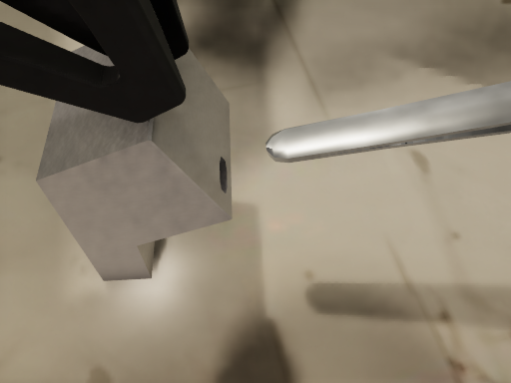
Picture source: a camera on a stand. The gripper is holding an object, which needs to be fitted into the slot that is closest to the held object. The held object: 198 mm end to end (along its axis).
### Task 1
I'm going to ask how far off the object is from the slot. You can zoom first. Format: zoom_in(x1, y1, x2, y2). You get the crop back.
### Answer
zoom_in(190, 20, 440, 270)
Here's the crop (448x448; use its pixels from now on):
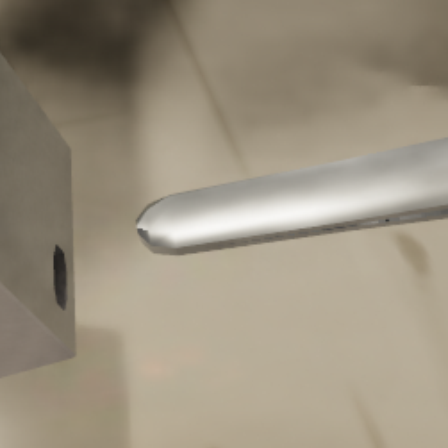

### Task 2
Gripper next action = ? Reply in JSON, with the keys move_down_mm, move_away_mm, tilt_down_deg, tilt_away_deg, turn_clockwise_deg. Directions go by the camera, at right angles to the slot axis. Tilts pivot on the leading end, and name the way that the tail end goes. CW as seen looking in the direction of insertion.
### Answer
{"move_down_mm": 3.4, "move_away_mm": 0.4, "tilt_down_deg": -8, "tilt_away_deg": -9, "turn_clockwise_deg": 0}

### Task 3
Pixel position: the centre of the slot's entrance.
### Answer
[60, 277]

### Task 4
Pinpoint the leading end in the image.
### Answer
[138, 230]

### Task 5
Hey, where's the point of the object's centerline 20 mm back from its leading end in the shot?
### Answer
[259, 209]

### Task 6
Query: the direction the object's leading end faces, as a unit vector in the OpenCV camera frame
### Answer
[-0.98, 0.16, 0.15]

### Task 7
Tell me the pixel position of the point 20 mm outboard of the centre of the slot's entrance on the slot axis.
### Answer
[167, 243]
